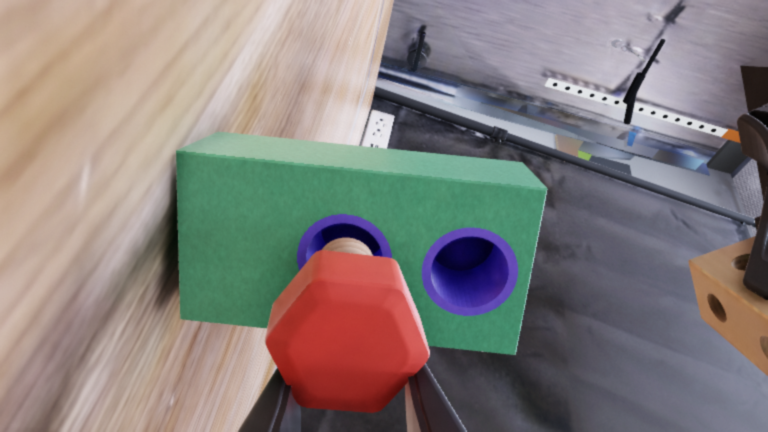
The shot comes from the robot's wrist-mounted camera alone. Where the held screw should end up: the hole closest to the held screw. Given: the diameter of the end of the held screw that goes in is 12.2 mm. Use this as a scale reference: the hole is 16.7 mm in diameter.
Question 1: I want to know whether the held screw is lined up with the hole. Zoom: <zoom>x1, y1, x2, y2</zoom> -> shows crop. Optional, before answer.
<zoom>220, 180, 410, 370</zoom>
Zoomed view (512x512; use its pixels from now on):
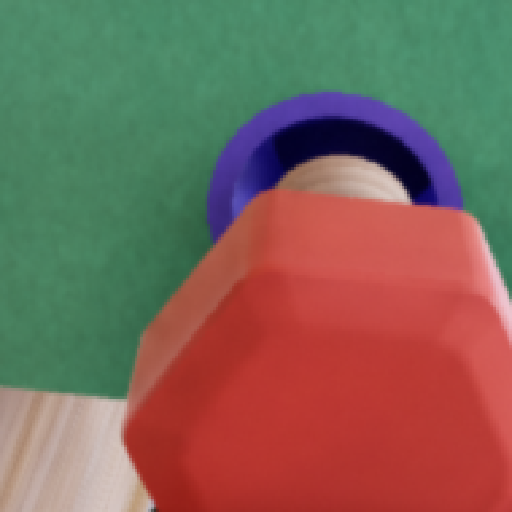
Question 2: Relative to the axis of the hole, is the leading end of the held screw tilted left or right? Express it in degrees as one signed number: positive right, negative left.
-7
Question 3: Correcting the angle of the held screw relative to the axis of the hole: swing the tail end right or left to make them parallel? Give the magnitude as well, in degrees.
7° left
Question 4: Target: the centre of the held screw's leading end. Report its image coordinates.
(338, 222)
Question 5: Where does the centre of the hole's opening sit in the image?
(335, 215)
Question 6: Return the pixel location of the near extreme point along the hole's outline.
(363, 121)
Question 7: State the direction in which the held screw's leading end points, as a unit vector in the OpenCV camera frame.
[-0.08, -0.33, 0.94]
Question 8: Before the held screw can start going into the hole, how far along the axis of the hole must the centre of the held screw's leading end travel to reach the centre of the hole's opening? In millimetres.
1.4 mm
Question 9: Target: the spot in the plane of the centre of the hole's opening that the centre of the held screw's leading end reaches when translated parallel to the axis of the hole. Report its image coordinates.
(340, 215)
